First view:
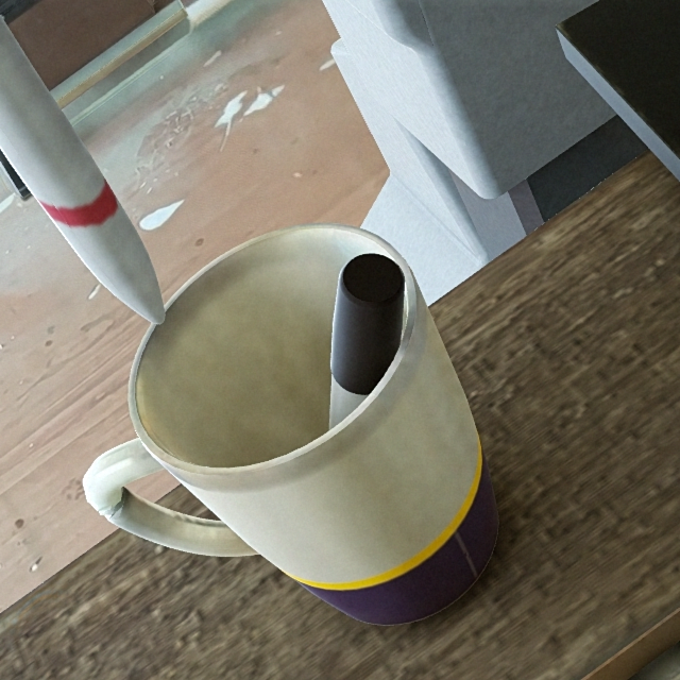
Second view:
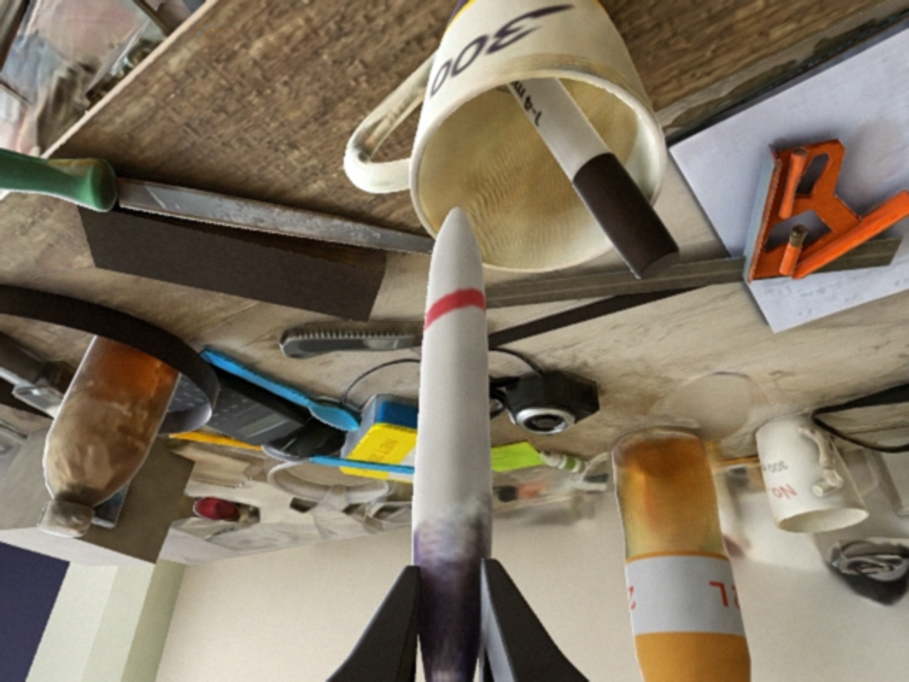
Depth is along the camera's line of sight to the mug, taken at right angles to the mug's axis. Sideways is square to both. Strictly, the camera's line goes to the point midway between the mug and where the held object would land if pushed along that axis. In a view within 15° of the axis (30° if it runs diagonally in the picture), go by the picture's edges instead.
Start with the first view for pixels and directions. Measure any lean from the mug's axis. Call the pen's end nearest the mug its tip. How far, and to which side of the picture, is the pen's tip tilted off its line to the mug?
2.7° to the left
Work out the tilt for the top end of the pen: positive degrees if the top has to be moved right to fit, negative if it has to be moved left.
-2.7°
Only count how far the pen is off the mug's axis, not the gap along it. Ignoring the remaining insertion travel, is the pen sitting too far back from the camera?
Yes.
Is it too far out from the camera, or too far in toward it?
Too far out from the camera, 17 mm.
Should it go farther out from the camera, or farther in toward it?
Farther in toward the camera, 17 mm.
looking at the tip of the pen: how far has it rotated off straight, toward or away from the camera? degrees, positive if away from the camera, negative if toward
-4.0°
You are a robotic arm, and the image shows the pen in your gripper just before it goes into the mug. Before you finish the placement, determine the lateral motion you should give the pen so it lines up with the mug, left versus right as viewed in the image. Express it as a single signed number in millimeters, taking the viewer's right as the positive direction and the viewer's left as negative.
+20 mm
